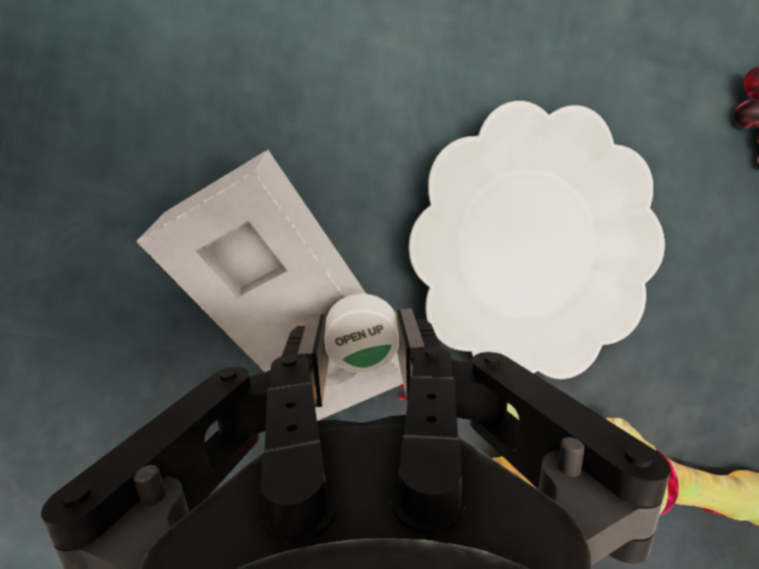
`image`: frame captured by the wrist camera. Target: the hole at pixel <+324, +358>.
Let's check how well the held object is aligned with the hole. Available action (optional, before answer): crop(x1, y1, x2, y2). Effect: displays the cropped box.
crop(230, 170, 500, 440)
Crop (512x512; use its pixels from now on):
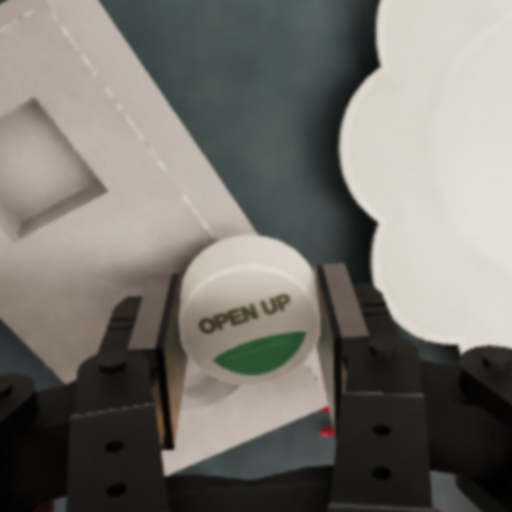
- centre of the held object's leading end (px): (249, 295)
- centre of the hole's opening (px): (179, 358)
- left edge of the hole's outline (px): (105, 358)
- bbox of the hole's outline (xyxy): [106, 301, 251, 410]
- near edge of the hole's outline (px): (178, 301)
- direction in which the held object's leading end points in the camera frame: [-0.05, -0.43, 0.90]
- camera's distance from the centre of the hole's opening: 20.5 cm
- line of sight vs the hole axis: 42°
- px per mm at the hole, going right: 3.9
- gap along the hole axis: 8 mm
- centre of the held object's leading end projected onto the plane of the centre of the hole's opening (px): (248, 275)
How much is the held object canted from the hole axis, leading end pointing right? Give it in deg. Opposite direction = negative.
+1
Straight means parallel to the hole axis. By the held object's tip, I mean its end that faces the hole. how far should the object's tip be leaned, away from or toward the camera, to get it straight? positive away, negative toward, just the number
-7°
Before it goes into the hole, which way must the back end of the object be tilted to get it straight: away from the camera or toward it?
The back end must be tilted 7° away from the camera.
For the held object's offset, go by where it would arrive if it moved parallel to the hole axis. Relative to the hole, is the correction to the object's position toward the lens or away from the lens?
Away from the lens
